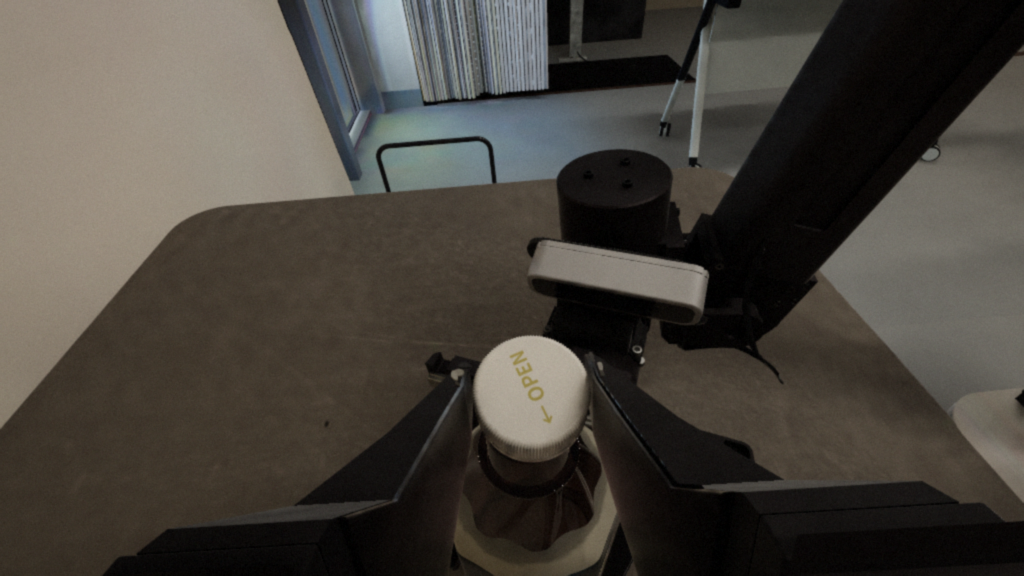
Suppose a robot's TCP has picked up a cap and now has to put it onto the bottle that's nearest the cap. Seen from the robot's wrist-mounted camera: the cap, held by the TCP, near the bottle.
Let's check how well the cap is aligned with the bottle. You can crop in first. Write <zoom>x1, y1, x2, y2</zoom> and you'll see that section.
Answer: <zoom>440, 320, 620, 500</zoom>
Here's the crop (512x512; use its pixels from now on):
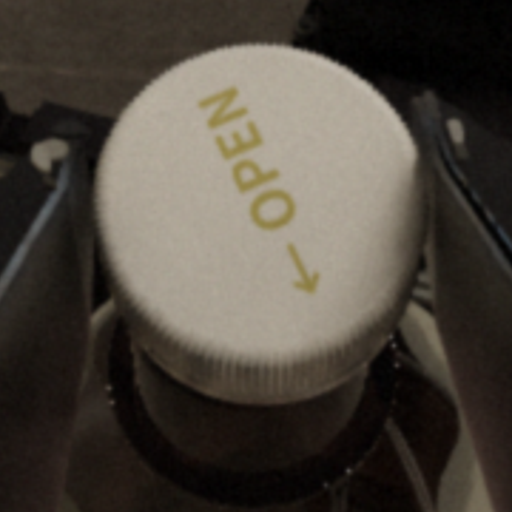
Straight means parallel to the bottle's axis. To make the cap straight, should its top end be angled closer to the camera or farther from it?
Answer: It should be angled farther from the camera.
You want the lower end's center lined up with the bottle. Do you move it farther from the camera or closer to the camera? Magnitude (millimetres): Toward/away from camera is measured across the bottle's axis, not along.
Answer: 1.8 mm closer
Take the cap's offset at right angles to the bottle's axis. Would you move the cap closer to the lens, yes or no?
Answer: Yes
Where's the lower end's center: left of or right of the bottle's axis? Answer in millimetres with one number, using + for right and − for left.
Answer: 1.6
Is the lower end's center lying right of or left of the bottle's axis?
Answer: right
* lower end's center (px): [260, 245]
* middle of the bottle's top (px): [246, 291]
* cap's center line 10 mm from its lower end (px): [259, 210]
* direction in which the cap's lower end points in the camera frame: [0.05, 0.54, 0.84]
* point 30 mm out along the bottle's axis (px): [235, 103]
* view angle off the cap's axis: 18 degrees
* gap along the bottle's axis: 5.5 mm
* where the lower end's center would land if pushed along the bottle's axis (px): [261, 274]
